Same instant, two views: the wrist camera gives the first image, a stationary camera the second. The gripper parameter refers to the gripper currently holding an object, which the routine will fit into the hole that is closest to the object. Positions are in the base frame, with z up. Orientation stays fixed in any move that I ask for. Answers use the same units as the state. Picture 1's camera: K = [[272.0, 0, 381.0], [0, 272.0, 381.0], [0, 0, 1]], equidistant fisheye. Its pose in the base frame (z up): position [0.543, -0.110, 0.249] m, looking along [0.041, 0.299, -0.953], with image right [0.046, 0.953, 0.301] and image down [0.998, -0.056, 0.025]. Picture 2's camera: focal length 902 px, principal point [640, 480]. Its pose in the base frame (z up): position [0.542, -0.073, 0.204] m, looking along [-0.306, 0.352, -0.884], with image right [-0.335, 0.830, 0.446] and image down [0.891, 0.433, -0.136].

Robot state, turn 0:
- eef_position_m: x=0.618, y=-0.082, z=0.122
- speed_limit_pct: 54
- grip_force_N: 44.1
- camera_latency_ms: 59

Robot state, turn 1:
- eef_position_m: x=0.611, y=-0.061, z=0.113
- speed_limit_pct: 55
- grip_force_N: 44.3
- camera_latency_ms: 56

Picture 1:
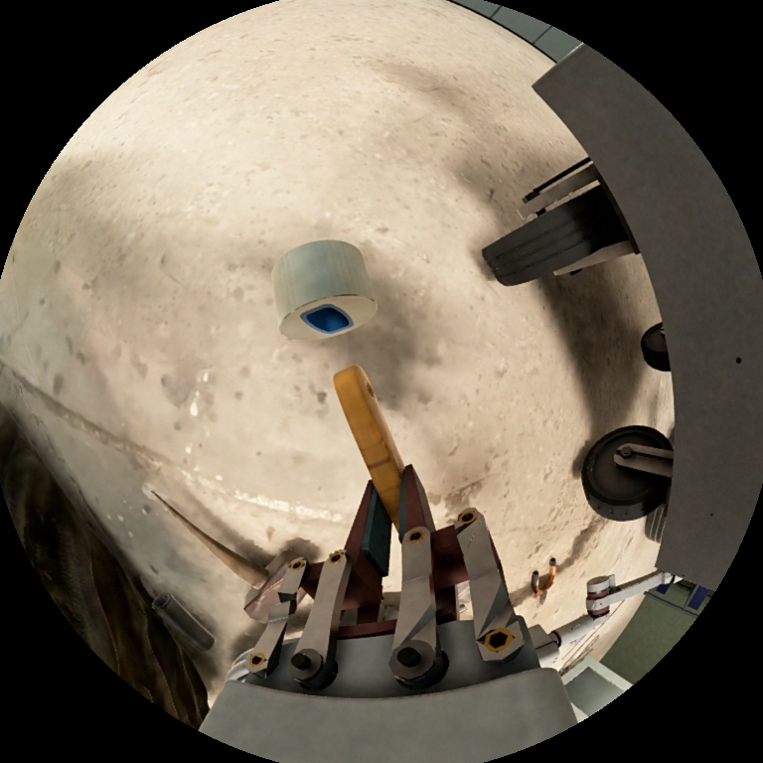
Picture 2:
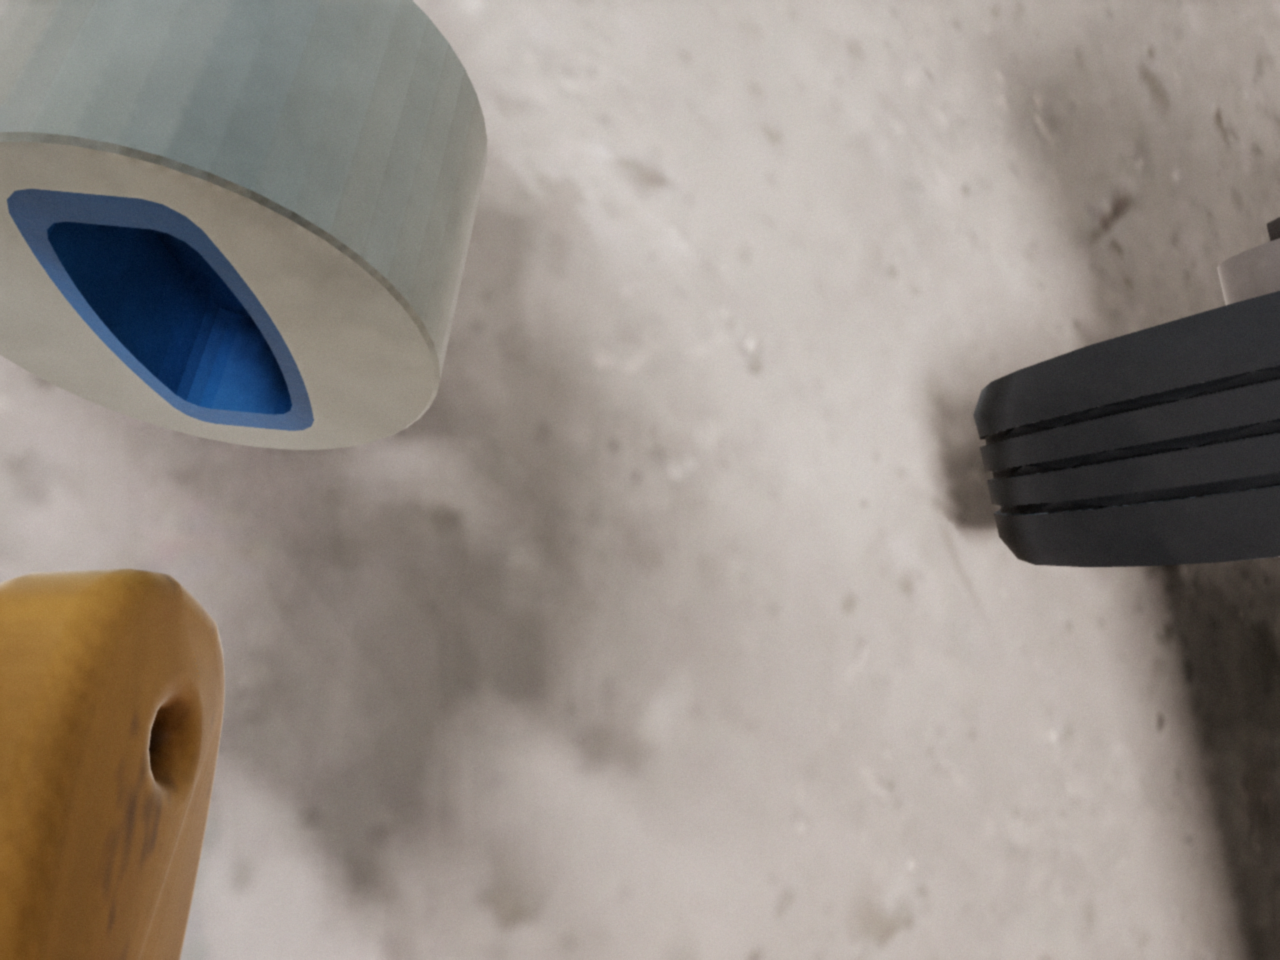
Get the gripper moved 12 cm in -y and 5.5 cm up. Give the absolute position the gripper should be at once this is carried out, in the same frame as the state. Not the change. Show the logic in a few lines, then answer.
Now at x=0.611, y=-0.061, z=0.113
Move by x=0.000, y=-0.120, z=0.055
x: 0.611 + 0.000 = 0.611
y: -0.061 - 0.120 = -0.181
z: 0.113 + 0.055 = 0.168
So: x=0.611, y=-0.181, z=0.168
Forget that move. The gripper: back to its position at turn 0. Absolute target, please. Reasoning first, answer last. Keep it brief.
Now at x=0.611, y=-0.061, z=0.113
Move by x=0.007, y=-0.021, z=0.009
x: 0.611 + 0.007 = 0.618
y: -0.061 - 0.021 = -0.082
z: 0.113 + 0.009 = 0.122
So: x=0.618, y=-0.082, z=0.122
